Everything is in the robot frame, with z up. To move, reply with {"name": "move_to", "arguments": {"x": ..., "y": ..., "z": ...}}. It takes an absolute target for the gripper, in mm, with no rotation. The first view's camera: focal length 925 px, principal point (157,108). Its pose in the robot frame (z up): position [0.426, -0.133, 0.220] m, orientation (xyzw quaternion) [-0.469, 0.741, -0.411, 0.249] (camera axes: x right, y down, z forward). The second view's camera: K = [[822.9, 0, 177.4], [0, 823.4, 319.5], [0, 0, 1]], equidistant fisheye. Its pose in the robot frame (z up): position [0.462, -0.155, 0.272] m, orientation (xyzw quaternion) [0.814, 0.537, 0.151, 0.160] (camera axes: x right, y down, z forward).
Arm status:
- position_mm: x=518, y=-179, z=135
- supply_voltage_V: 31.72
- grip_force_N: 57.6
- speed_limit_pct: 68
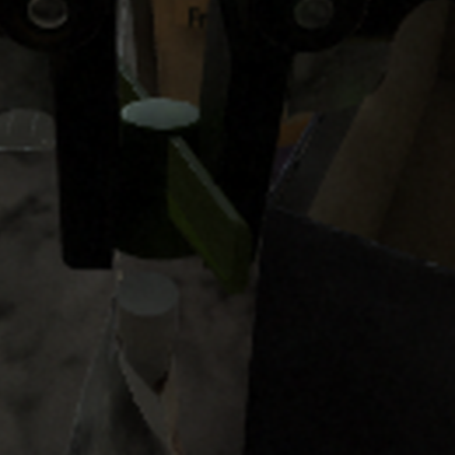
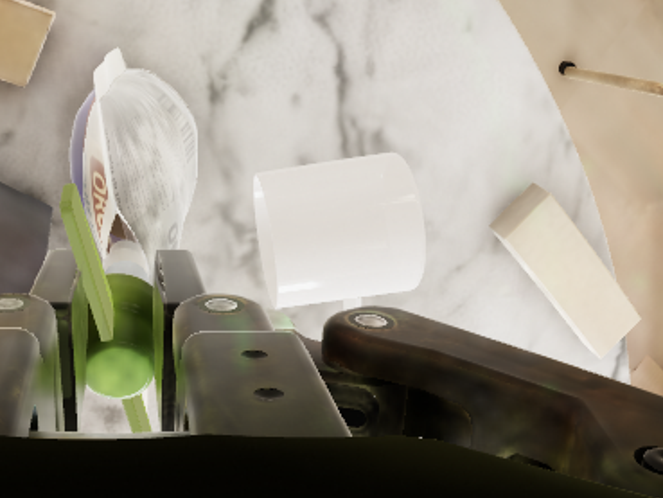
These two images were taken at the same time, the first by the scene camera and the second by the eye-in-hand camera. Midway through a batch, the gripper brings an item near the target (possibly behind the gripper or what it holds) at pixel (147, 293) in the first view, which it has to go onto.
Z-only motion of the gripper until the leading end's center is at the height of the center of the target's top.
{"name": "move_to", "arguments": {"x": 518, "y": -179, "z": 124}}
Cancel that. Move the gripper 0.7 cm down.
{"name": "move_to", "arguments": {"x": 518, "y": -179, "z": 128}}
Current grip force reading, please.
57.6 N
